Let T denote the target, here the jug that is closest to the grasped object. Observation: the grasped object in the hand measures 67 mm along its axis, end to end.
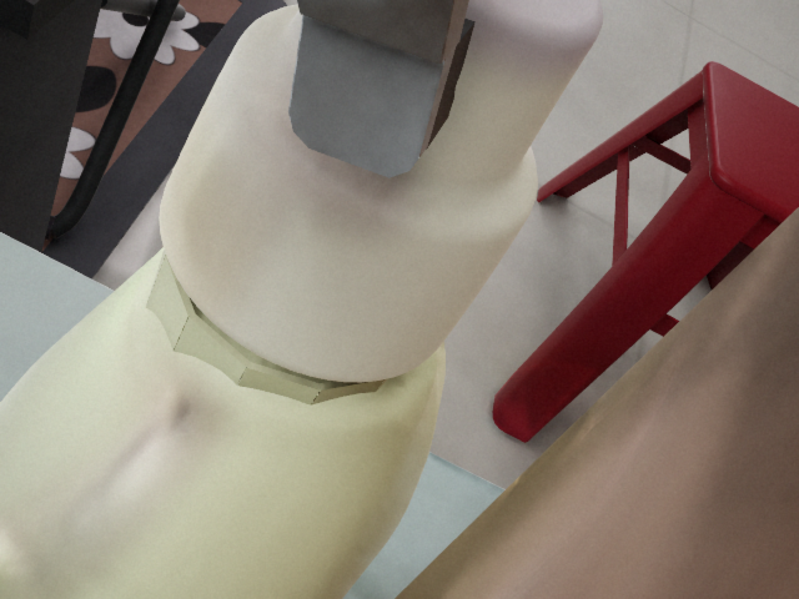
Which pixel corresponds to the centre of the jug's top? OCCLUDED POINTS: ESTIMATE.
(302, 273)

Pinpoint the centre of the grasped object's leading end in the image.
(310, 257)

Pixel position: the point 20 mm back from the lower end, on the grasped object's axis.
(355, 181)

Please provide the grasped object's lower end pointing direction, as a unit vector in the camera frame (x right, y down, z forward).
[-0.44, 0.63, 0.64]

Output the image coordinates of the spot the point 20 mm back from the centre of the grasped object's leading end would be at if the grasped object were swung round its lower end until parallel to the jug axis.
(350, 185)

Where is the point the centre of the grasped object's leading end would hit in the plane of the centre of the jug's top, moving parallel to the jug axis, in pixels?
(302, 272)

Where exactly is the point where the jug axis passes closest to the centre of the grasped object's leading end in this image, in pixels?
(310, 258)

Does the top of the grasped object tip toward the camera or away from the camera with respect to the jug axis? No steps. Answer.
Away

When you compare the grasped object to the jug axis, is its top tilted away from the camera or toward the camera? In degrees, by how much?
Away, 4 degrees

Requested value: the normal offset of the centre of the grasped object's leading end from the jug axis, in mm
0.2 mm
